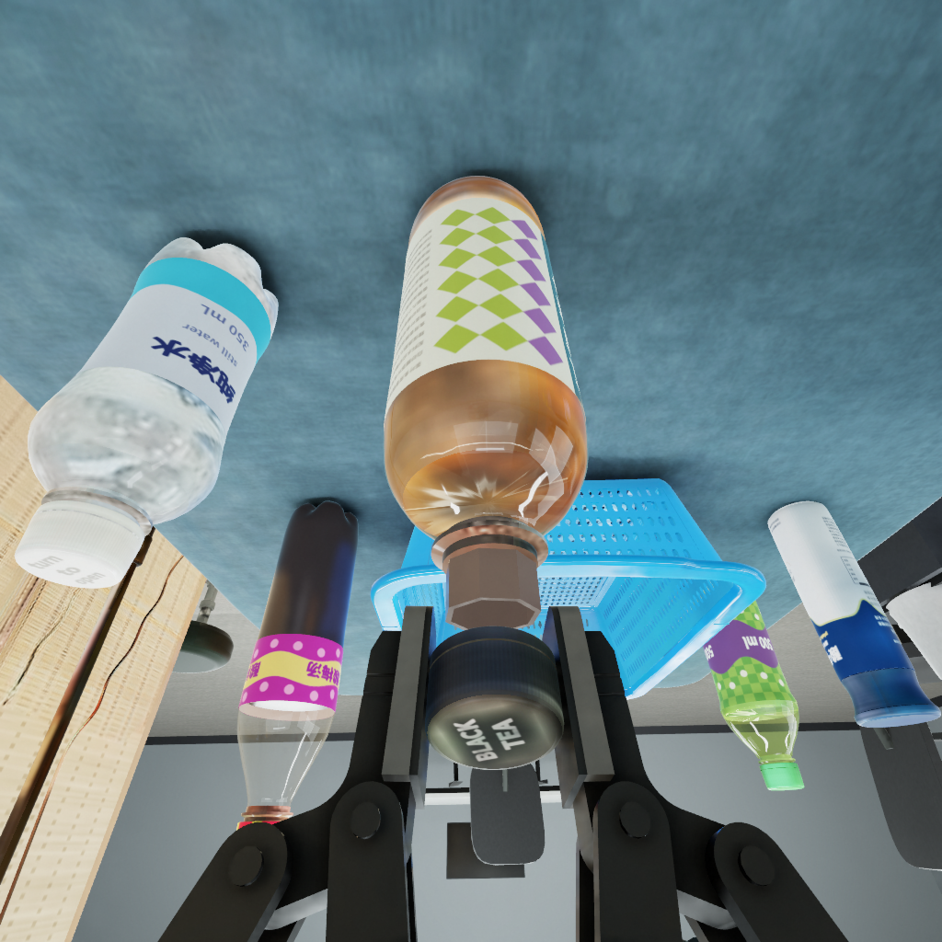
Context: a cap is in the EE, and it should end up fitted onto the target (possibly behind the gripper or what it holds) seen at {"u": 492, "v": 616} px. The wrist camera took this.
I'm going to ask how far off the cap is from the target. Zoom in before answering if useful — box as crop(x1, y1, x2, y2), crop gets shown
crop(390, 500, 660, 770)
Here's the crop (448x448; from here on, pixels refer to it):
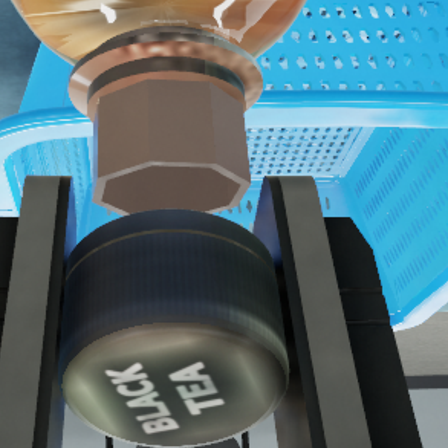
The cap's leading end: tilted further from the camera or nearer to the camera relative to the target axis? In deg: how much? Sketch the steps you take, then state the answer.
If it were straight, the cap would be seen about 74° from end-on
It's seen about 54° from end-on
Its rear end leans 74 - 54 = 20° nearer to the camera, so its leading end points further from the camera
Answer: further, 20°
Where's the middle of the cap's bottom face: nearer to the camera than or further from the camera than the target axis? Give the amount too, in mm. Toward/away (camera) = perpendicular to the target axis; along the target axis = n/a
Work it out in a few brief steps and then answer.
Leading end at (169, 278), target at (169, 193)
Gap along the axis ≈ 12.5 mm
Pushed straight on, it lands at (165, 192)
Its miss has a component of 0.5 px nearer to the camera
Scale that way ≈ 2.47 px/mm
Offset = 0.5 / 2.47 = 0.2 mm
Answer: nearer, 0.2 mm
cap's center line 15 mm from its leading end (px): (173, 382)
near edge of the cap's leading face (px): (166, 207)
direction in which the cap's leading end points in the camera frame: [0.00, -0.53, 0.85]
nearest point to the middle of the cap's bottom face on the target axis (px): (173, 278)
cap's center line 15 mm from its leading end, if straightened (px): (173, 398)
